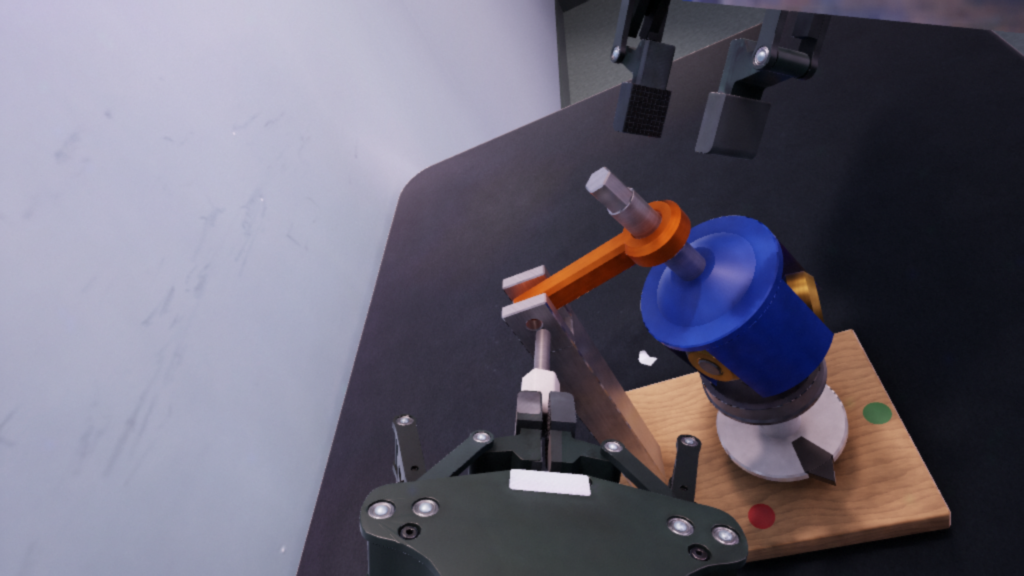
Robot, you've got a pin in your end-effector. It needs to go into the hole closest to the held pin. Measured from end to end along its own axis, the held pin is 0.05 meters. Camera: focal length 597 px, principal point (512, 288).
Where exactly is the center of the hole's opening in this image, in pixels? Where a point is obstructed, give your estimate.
(533, 324)
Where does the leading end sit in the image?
(543, 333)
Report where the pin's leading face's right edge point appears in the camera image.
(550, 333)
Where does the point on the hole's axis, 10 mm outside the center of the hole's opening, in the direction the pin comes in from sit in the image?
(534, 343)
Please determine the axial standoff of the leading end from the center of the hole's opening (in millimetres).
3 mm
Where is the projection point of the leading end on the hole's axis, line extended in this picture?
(534, 330)
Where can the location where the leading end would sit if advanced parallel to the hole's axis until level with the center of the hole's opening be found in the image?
(543, 327)
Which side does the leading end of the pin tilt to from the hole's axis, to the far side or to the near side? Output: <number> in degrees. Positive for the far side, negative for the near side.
11
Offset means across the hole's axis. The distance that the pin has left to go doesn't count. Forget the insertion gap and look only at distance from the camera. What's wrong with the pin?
Too far from the camera.
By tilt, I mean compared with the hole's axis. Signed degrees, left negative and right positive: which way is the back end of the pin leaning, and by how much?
-3°
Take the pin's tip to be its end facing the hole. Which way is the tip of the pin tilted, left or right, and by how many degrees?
Right, 3 degrees
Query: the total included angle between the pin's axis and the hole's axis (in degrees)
11 degrees
